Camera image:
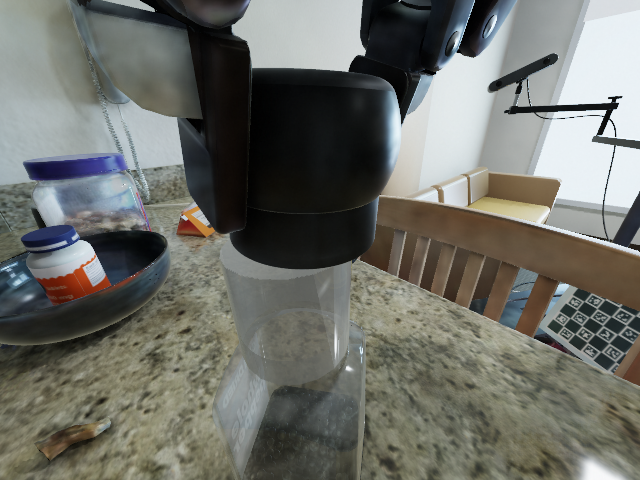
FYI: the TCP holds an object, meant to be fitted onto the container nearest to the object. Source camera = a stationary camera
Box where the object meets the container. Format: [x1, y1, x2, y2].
[100, 0, 480, 380]
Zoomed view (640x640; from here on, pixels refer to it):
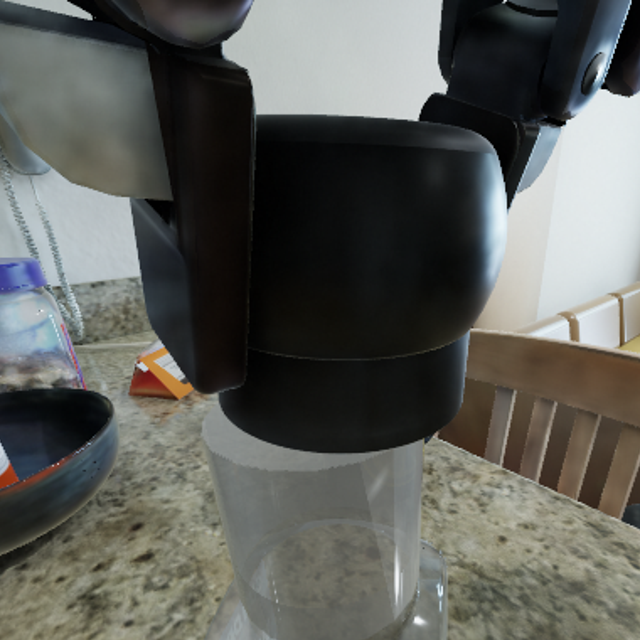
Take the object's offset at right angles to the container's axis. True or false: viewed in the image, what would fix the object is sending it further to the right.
False
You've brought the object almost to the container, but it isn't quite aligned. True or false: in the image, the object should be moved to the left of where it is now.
True
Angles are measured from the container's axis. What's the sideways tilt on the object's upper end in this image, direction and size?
Right, 3°
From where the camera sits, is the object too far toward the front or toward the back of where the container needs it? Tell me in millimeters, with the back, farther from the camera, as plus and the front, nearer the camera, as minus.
+4.3 mm
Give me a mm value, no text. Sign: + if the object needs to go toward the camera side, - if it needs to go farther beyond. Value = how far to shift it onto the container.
4.3
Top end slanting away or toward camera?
toward
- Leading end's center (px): (343, 385)
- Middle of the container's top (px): (315, 409)
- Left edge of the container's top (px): (202, 418)
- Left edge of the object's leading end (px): (221, 388)
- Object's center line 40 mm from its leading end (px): (342, 154)
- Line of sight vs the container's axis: 64 degrees
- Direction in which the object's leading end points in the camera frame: [-0.03, 0.87, 0.49]
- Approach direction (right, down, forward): [0.03, 0.90, 0.43]
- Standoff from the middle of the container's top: 2.8 mm
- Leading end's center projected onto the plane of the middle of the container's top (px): (343, 397)
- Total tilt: 5 degrees
